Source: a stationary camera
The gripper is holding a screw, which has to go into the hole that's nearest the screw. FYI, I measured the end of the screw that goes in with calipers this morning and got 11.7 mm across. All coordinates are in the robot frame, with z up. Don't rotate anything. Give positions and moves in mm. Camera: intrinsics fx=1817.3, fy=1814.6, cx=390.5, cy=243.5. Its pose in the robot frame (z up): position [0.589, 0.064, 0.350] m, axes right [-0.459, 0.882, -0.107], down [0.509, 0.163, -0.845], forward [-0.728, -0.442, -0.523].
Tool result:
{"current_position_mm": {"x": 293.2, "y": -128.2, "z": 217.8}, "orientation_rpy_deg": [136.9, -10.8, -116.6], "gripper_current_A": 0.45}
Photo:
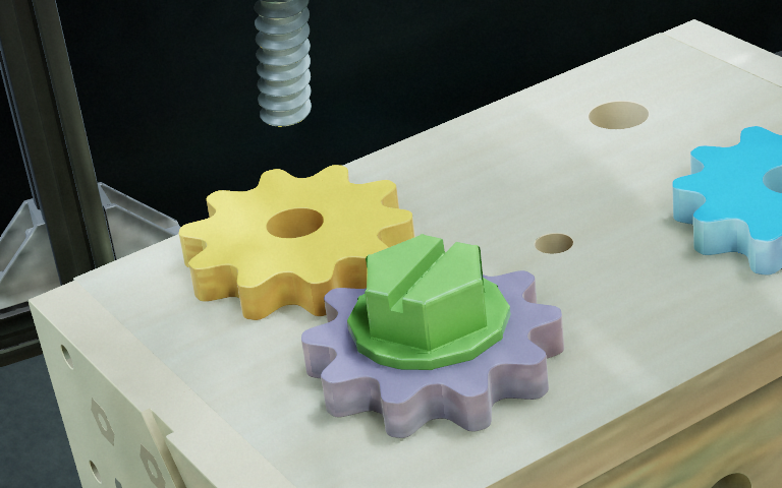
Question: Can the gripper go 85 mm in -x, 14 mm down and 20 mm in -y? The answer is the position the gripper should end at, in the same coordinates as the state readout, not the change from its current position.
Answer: {"x": 208.2, "y": -148.2, "z": 203.8}
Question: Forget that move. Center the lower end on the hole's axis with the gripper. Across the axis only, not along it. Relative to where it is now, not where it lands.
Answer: {"x": -1.8, "y": -2.9, "z": 0.0}
